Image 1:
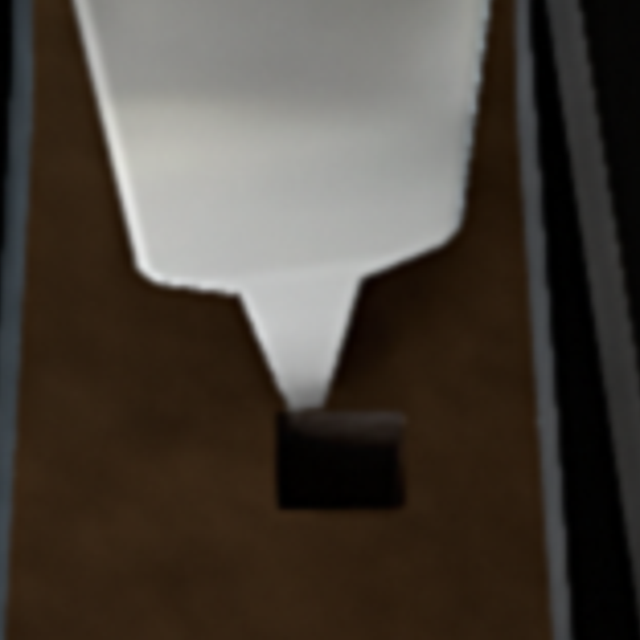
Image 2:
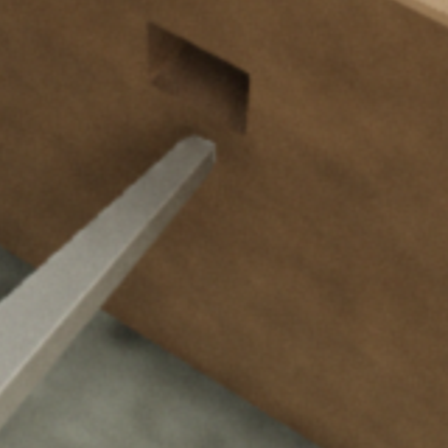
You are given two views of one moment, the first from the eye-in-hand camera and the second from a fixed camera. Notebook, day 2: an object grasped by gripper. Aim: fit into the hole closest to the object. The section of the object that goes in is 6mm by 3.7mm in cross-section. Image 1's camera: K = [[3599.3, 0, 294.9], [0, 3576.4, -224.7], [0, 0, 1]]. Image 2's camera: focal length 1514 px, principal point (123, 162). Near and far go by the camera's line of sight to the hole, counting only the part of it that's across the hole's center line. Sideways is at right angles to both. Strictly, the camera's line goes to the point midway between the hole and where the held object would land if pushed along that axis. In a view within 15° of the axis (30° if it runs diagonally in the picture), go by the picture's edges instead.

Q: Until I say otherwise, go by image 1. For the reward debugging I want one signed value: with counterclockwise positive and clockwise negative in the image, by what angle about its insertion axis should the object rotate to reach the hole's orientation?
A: -7°
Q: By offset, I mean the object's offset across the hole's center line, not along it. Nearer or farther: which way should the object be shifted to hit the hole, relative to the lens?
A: Nearer
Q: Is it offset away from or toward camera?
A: Away
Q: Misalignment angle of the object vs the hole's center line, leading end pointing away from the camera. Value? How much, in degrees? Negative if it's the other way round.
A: 5
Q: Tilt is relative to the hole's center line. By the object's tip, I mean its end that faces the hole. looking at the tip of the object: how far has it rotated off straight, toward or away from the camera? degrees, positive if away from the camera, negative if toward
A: +5°
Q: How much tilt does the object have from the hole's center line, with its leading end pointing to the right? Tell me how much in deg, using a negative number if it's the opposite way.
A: 1
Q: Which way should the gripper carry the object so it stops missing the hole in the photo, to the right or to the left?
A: It should carry it to the right.
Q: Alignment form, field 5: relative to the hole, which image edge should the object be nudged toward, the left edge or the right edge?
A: Right edge
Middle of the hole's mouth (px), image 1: (339, 459)
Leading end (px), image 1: (304, 395)
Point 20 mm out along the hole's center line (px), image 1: (343, 390)
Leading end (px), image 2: (204, 148)
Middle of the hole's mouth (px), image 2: (196, 78)
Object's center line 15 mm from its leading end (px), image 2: (97, 259)
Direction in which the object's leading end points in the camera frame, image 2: [0.59, -0.59, 0.56]
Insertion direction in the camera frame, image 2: [0.60, -0.64, 0.48]
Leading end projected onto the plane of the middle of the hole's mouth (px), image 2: (222, 128)
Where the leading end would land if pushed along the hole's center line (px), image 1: (304, 404)
